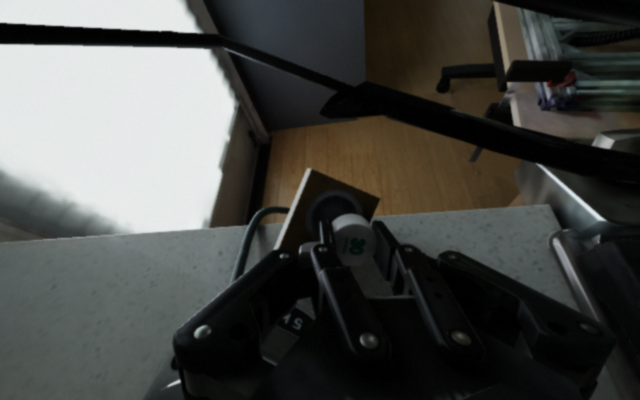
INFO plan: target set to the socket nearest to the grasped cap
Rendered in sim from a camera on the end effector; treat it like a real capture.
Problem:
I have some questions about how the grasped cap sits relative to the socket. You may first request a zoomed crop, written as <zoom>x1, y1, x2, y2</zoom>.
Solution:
<zoom>270, 170, 410, 310</zoom>
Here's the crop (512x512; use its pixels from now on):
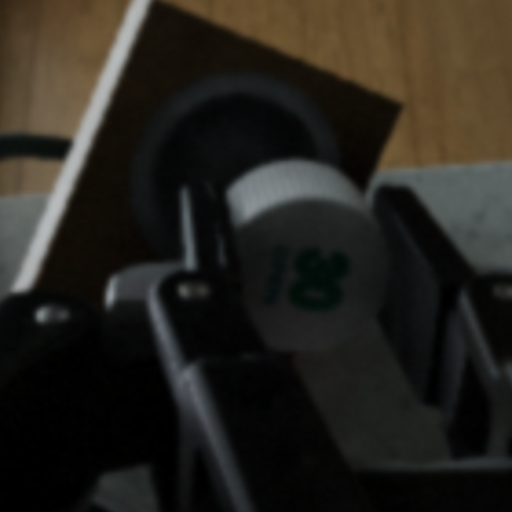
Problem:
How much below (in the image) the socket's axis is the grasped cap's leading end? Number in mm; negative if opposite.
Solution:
10
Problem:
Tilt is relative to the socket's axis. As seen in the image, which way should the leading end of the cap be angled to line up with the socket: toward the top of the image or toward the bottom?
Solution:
bottom
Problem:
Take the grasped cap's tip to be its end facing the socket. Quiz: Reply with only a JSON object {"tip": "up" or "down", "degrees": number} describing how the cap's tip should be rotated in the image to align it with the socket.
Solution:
{"tip": "down", "degrees": 10}
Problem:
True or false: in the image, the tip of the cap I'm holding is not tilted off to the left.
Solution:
True
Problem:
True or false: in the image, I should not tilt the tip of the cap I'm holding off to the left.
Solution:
False
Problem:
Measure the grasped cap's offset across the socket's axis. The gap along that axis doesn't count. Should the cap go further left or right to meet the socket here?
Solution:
left
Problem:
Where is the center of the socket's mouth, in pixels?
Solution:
(237, 179)
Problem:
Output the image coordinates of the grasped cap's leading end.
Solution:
(290, 236)
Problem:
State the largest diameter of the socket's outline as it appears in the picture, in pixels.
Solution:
176 px
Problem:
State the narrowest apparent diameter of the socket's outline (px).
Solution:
167 px
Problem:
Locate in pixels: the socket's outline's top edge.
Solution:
(237, 92)
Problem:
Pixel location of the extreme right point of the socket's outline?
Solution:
(321, 176)
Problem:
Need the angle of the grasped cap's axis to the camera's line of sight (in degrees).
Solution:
28°
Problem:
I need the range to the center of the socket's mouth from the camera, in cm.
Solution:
17.4 cm
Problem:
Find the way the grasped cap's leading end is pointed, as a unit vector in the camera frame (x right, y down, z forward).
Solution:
[-0.04, -0.32, 0.95]
